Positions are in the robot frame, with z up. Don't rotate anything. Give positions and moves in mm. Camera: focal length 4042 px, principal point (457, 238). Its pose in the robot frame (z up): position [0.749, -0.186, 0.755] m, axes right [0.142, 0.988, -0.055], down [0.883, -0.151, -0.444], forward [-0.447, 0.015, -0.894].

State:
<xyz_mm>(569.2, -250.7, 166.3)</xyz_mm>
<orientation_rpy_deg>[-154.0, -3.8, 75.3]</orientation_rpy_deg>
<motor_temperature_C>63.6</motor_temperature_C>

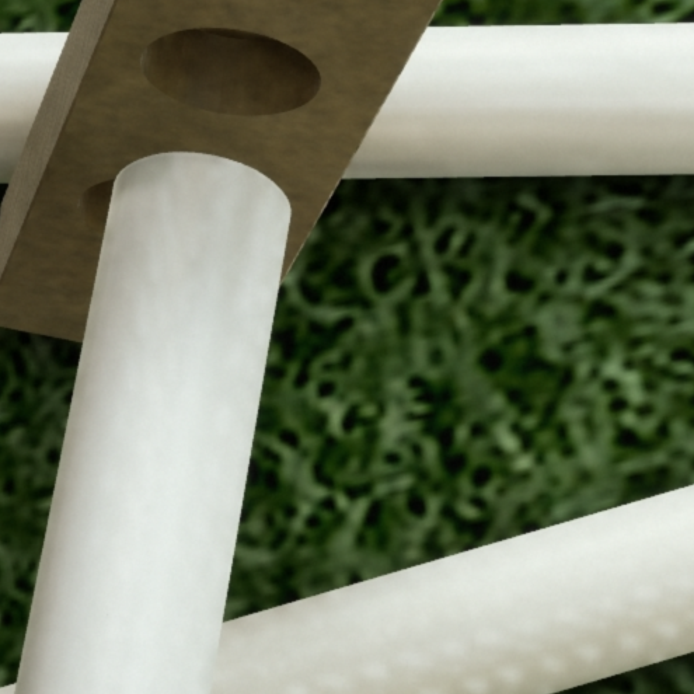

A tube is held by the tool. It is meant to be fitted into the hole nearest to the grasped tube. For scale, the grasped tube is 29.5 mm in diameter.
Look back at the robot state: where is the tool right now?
(569.2, -250.7, 166.3)
